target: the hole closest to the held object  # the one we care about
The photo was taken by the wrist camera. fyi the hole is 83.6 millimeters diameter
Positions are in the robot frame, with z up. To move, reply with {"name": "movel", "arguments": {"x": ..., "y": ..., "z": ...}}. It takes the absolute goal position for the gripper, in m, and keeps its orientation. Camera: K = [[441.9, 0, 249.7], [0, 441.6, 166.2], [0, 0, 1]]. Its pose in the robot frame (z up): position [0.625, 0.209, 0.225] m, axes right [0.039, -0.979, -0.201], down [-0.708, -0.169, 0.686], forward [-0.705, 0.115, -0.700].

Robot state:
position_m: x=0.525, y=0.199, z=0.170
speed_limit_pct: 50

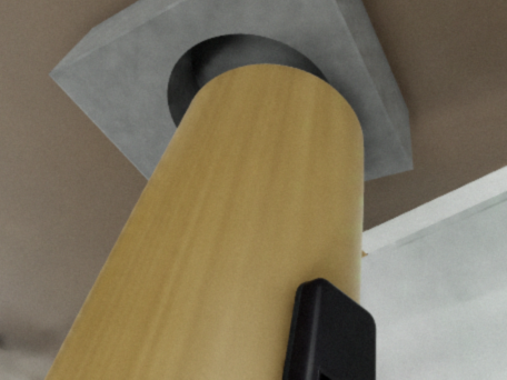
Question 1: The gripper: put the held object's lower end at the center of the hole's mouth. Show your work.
Now at x=0.525, y=0.199, z=0.170
Move by x=0.001, y=0.014, z=-0.015
x: 0.525 + 0.001 = 0.526
y: 0.199 + 0.014 = 0.213
z: 0.170 - 0.015 = 0.155
Answer: {"name": "movel", "arguments": {"x": 0.526, "y": 0.213, "z": 0.155}}
